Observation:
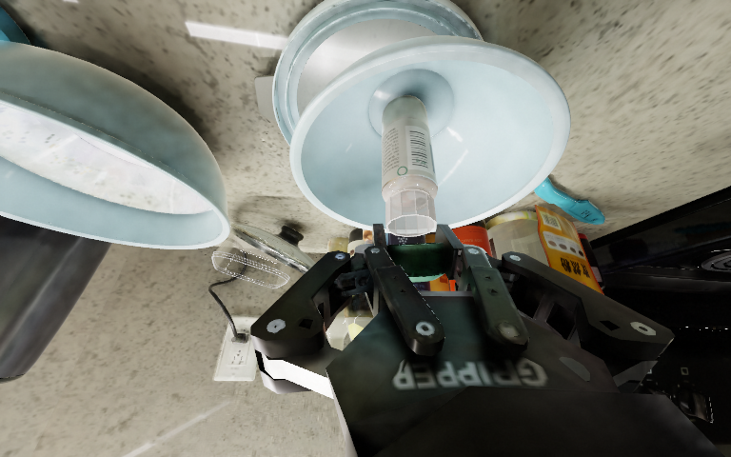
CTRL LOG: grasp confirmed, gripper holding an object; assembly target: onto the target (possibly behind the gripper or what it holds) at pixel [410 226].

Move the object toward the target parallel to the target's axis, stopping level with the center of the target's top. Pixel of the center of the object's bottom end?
(410, 226)
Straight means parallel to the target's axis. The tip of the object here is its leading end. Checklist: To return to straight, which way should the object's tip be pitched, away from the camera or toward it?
The tip should be pitched 22° away from the camera.
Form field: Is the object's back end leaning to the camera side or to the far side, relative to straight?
The back end leans 22° to the far side.
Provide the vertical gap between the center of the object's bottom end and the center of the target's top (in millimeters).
12 mm
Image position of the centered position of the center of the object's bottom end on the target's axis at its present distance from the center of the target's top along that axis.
(412, 243)
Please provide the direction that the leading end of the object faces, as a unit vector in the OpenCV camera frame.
[-0.06, -1.00, 0.07]
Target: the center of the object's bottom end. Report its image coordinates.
(411, 243)
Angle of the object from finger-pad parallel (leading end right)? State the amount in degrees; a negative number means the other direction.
-4
